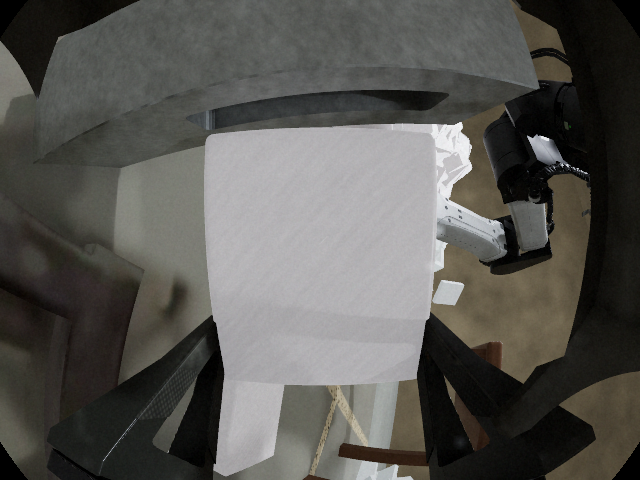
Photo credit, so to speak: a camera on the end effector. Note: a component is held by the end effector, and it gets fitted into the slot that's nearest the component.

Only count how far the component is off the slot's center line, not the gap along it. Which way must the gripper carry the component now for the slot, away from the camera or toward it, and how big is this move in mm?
Toward the camera, 10.2 mm.

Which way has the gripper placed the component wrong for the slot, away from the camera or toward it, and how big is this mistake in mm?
Away from the camera, 10.2 mm.

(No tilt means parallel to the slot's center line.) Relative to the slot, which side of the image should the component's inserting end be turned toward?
Left

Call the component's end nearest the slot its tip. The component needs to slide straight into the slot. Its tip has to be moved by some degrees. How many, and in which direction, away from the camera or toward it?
3.5 degrees, toward the camera.
